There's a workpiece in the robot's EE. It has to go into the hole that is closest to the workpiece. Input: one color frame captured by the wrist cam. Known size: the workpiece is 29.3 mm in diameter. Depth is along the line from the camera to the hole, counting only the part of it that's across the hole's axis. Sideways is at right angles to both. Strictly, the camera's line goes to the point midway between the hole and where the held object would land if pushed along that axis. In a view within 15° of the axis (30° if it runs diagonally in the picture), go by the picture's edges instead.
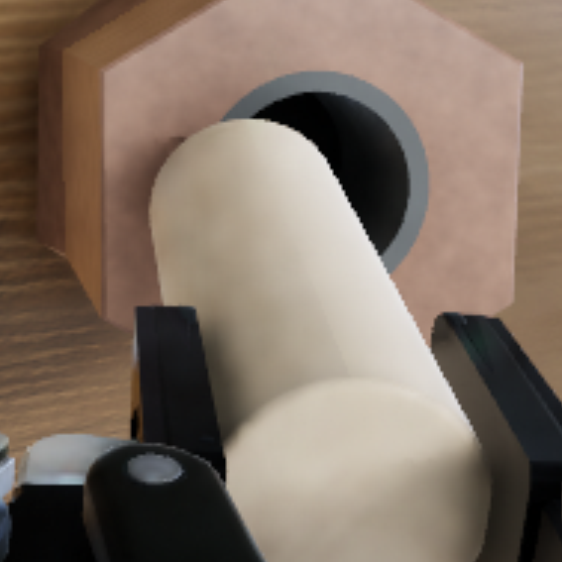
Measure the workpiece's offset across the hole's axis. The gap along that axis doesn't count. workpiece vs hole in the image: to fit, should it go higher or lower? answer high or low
high
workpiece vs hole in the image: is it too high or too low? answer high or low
low
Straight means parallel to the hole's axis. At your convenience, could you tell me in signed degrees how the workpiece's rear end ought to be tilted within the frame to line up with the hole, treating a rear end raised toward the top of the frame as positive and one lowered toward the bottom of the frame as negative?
+12.2°
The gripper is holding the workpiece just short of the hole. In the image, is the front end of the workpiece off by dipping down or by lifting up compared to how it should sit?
up
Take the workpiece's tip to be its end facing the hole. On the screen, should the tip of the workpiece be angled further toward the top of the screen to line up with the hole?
No
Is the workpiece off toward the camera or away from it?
toward
